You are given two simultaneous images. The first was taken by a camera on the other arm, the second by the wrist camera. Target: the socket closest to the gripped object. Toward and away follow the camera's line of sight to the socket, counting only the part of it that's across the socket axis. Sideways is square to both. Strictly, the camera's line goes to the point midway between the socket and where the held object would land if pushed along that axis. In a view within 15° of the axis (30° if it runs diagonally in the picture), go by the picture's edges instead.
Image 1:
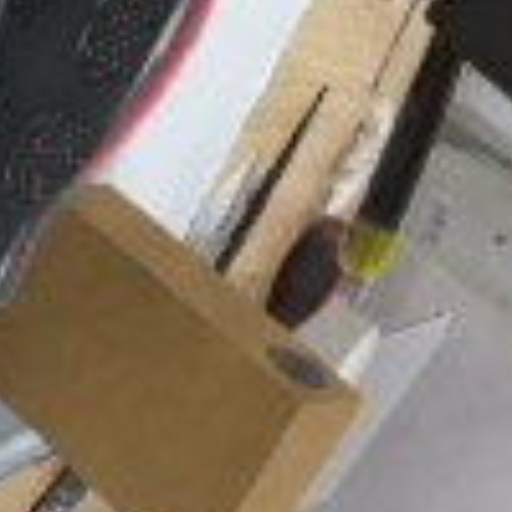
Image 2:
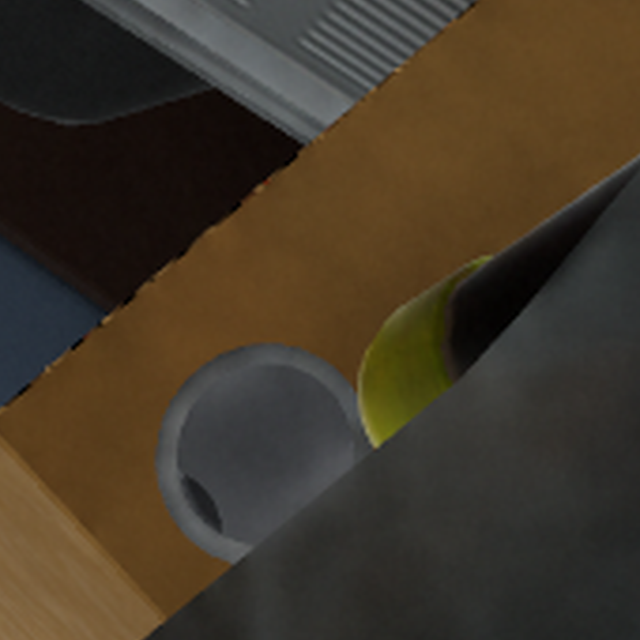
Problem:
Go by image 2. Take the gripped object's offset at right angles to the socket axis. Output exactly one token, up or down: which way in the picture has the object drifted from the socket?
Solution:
down
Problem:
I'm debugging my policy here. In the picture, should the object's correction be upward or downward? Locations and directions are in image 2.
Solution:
Upward
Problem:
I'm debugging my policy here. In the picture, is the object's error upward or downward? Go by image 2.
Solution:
Downward
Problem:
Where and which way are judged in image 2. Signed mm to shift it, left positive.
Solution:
3.2 mm
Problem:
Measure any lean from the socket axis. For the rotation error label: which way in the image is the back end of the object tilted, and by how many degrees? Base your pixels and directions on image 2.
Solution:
Right, 7°
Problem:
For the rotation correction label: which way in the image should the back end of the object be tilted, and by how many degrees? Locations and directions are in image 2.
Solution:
Left, 7°
